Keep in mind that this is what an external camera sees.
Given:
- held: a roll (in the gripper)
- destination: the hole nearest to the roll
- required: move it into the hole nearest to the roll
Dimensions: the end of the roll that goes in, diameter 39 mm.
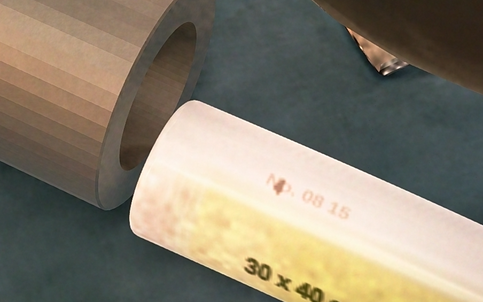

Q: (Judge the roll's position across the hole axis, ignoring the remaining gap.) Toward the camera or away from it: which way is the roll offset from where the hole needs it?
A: Toward
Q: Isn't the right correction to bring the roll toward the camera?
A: No
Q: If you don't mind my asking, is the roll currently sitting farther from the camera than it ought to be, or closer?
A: closer
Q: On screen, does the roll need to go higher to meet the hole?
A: Yes
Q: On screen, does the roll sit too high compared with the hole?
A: No
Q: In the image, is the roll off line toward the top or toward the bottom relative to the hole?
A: Toward the bottom
